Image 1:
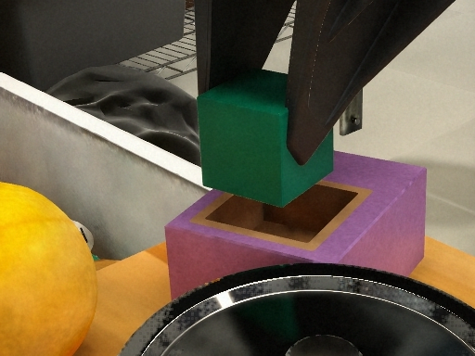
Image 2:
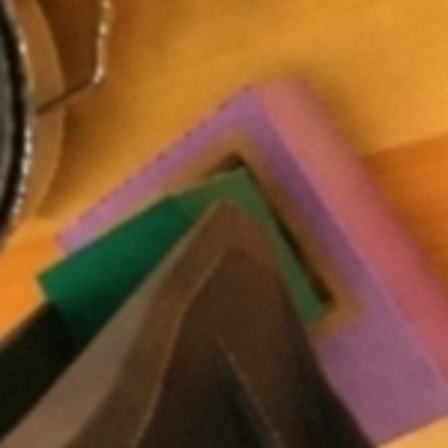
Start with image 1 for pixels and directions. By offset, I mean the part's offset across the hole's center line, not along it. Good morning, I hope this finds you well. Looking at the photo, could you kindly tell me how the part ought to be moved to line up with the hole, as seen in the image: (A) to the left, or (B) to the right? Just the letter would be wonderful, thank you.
B

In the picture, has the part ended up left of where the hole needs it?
Yes

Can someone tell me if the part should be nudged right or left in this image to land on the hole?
It should be nudged right.

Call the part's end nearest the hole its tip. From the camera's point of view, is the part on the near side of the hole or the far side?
The far side.

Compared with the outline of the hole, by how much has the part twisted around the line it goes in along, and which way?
Clockwise, 5°.
